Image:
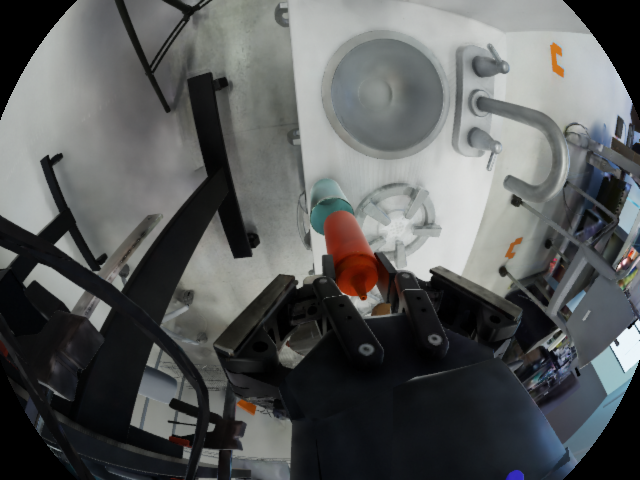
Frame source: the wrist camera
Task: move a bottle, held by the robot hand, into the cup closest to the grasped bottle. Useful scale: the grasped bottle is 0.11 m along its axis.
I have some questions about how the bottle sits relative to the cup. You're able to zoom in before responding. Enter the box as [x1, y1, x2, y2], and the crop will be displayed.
[260, 120, 480, 340]
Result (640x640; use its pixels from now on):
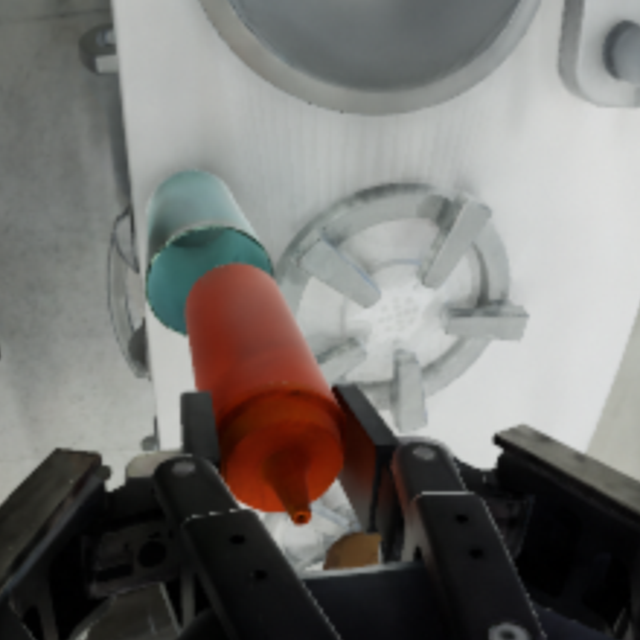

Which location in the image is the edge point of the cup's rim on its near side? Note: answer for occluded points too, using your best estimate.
(194, 230)

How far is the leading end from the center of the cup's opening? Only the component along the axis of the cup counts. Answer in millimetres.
15.2 mm

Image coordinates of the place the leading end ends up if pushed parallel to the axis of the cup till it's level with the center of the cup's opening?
(227, 286)

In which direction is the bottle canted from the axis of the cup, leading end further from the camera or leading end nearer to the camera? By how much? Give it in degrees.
Further, 9°

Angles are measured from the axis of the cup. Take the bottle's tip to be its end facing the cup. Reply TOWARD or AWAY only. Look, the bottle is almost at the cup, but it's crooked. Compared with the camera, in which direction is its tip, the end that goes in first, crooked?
AWAY

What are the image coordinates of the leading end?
(234, 309)

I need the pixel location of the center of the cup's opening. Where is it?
(210, 284)

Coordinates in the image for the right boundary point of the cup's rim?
(270, 268)

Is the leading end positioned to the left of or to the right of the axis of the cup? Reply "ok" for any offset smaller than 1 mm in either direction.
Right

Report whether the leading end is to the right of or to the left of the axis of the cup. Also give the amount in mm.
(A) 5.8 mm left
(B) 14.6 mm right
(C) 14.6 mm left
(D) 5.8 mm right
D
